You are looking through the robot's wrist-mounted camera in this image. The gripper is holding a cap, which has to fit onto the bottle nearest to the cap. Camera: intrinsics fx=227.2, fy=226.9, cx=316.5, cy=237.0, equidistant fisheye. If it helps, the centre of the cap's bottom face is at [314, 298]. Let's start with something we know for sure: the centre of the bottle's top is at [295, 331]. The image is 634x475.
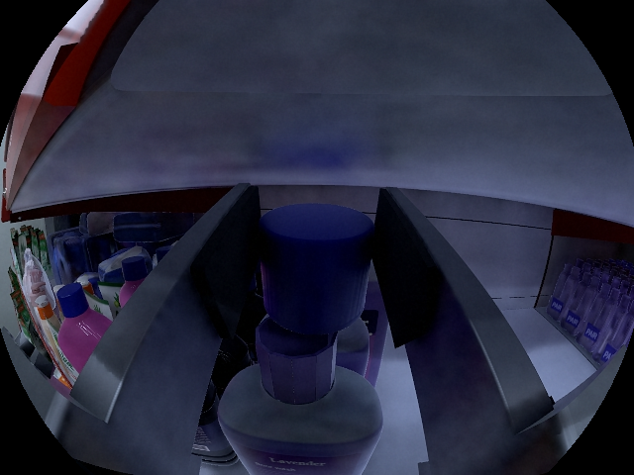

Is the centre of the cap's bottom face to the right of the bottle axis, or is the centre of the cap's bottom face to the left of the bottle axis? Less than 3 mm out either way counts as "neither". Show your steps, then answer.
Bottom at [314, 298], bottle at [295, 331]
Gap along the axis ≈ 13.4 mm
Pushed straight on, it lands at [314, 325]
Its miss has a component of 18.6 px right
Scale that way ≈ 2.46 px/mm
Offset = 18.6 / 2.46 = 7.6 mm
So: right

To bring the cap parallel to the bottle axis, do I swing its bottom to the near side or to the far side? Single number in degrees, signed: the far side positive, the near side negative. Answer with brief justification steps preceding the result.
If it were straight, the cap would be seen about 62° from end-on
It's seen about 51° from end-on
Its back end leans 62 - 51 = 11° to the near side, so its bottom points to the far side
So: -11

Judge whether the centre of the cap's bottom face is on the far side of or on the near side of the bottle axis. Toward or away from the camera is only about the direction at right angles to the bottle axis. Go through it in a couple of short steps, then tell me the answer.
Bottom at [314, 298], bottle at [295, 331]
Gap along the axis ≈ 13.4 mm
Pushed straight on, it lands at [314, 325]
Its miss has a component of 5.5 px to the far side
Scale that way ≈ 1.39 px/mm
Offset = 5.5 / 1.39 = 4.0 mm
So: far side
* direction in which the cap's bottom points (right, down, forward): [-0.03, 0.92, 0.40]
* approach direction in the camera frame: [-0.01, 0.98, 0.22]
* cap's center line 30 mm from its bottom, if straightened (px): [315, 221]
